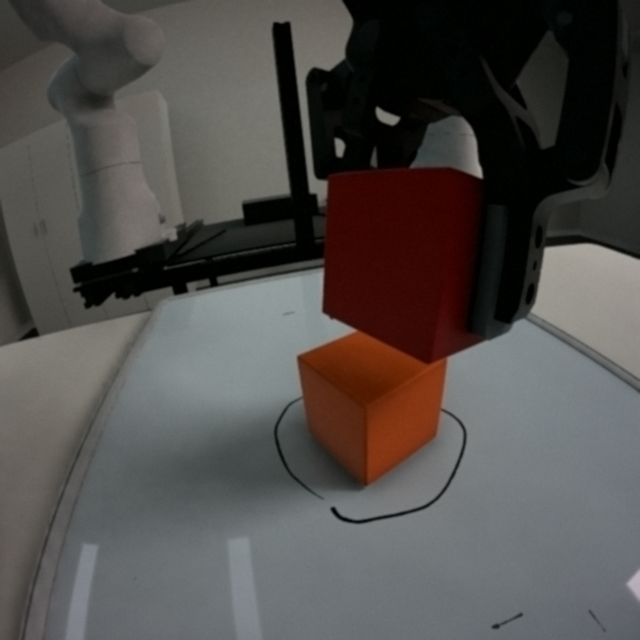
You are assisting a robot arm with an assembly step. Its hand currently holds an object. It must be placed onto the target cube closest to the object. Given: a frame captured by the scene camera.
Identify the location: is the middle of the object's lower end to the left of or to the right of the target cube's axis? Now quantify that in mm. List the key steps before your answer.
Lower end at [416, 323], target cube at [371, 355]
Gap along the axis ≈ 25.1 mm
Pushed straight on, it lands at [414, 380]
Its miss has a component of 43.4 px to the right
Scale that way ≈ 2.36 px/mm
Offset = 43.4 / 2.36 = 18.4 mm
Answer: 18.4 mm right
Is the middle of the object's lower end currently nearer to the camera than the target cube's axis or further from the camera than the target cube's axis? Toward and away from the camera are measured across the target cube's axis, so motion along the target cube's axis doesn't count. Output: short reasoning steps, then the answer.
Lower end at [416, 323], target cube at [371, 355]
Gap along the axis ≈ 25.1 mm
Pushed straight on, it lands at [414, 380]
Its miss has a component of 24.3 px nearer to the camera
Scale that way ≈ 1.33 px/mm
Offset = 24.3 / 1.33 = 18.3 mm
Answer: Nearer
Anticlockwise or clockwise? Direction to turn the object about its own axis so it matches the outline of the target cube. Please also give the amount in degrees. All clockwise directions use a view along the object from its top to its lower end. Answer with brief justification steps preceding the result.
Across its lower end, its midline runs from [370, 305] to [475, 347]
Matched to the target cube, that would run from [370, 305] to [475, 347]
So it's rolled about 0°
Answer: 0 degrees
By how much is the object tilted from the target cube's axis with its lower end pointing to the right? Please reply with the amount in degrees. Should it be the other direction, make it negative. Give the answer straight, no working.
-7
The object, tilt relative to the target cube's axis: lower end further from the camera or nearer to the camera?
Nearer
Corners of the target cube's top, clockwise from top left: [295, 354], [374, 321], [449, 355], [365, 407]
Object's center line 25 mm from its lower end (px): [425, 254]
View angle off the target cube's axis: 58 degrees
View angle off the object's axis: 72 degrees
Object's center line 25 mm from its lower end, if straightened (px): [417, 255]
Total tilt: 10 degrees
